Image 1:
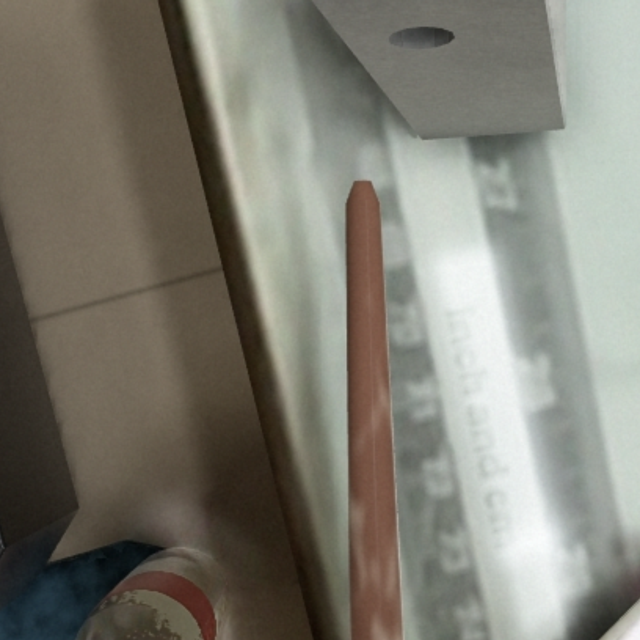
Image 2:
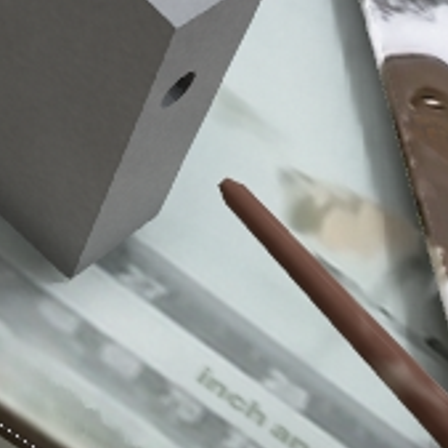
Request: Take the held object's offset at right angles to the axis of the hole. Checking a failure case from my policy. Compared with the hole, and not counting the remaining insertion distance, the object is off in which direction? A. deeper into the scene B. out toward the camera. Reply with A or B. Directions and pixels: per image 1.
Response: A

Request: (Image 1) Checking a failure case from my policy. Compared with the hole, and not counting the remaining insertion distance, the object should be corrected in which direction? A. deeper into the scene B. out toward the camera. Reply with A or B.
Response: B

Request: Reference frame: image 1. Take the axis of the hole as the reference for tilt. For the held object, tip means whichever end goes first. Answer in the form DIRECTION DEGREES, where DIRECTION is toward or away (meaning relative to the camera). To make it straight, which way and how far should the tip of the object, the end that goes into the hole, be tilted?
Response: away 5

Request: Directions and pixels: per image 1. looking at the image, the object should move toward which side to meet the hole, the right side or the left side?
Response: the right side

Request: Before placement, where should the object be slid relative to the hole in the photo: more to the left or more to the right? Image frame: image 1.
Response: It should be slid more to the right.

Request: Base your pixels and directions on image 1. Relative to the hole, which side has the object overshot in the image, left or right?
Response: Left
